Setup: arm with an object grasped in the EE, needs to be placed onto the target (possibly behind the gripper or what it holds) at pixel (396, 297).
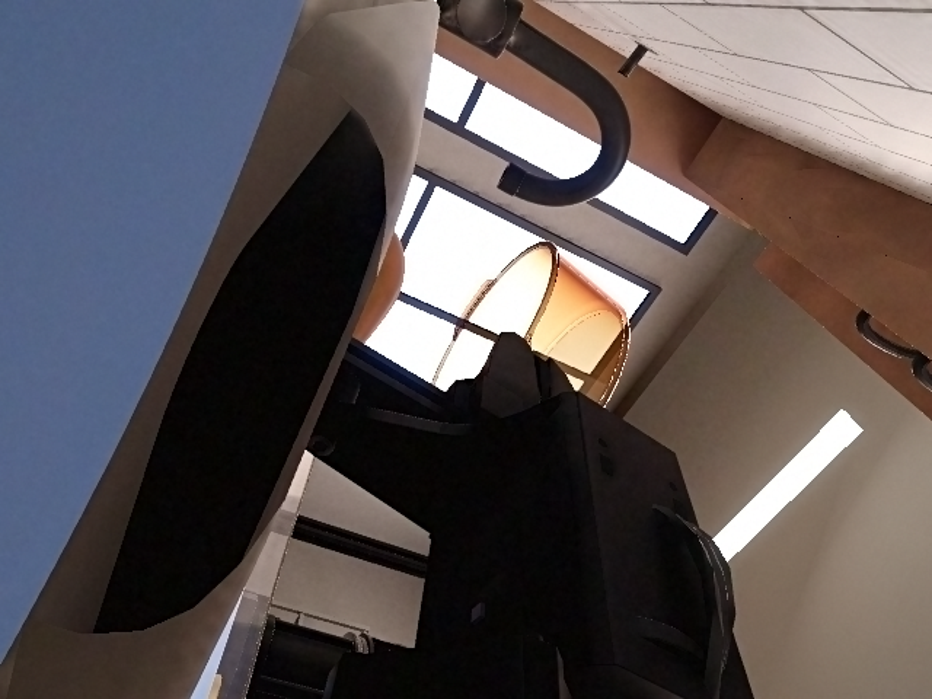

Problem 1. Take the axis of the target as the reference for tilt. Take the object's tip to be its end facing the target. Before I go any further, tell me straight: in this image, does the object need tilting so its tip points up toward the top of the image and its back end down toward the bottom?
No
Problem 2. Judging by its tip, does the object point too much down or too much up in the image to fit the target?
up
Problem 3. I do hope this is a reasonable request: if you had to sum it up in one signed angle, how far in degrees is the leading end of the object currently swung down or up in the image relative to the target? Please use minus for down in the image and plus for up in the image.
+9°
